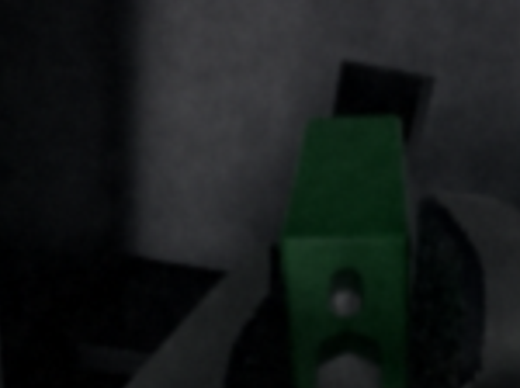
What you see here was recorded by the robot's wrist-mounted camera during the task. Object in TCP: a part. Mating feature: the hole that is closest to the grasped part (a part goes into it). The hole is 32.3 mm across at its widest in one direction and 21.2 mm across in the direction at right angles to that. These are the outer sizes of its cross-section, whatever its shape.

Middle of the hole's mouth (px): (374, 137)
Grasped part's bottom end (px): (355, 184)
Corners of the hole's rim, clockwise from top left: (341, 58), (436, 76), (405, 207), (318, 191)
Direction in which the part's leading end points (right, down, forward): [0.03, -0.54, 0.84]
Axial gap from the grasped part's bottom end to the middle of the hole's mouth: 20.6 mm
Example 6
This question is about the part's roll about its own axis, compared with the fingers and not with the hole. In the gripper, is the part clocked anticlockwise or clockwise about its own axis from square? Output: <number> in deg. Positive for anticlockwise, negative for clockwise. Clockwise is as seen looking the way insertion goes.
+2
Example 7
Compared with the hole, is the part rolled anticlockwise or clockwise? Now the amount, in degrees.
12 deg anticlockwise
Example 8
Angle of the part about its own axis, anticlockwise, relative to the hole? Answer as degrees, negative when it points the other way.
+12
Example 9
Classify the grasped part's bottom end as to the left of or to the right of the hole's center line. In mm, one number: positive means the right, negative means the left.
-3.7
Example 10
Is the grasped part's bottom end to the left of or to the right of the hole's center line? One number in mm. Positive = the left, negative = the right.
+3.7
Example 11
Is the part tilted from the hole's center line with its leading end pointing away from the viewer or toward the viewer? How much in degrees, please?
0 deg
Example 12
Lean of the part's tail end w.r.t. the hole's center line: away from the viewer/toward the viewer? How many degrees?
0 deg
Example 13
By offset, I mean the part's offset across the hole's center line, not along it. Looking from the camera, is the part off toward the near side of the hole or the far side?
Far side
